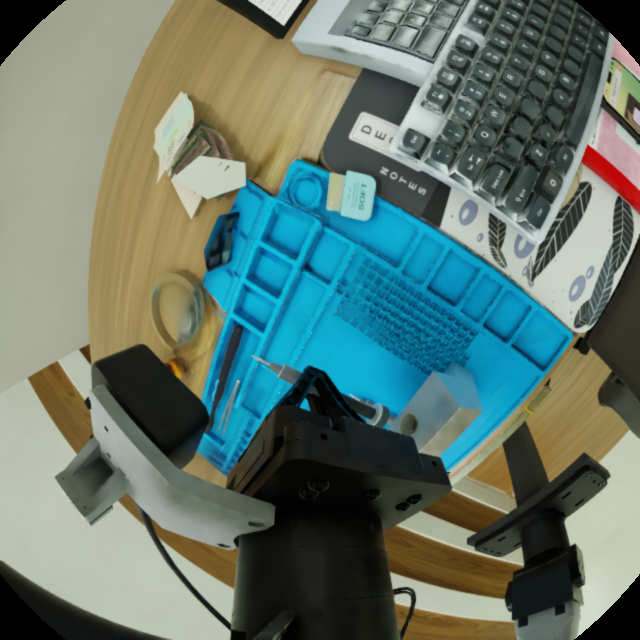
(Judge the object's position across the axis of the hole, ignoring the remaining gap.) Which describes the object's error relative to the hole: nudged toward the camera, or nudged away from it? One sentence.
It's nudged toward the camera.
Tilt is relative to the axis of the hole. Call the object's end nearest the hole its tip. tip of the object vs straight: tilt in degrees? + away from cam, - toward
-10.0°
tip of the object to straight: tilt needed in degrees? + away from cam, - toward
+10.0°
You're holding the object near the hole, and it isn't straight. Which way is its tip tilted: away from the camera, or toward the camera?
toward
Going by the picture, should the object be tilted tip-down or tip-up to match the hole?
tip-up
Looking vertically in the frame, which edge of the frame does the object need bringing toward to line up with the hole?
The bottom edge
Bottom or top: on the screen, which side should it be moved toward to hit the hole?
bottom
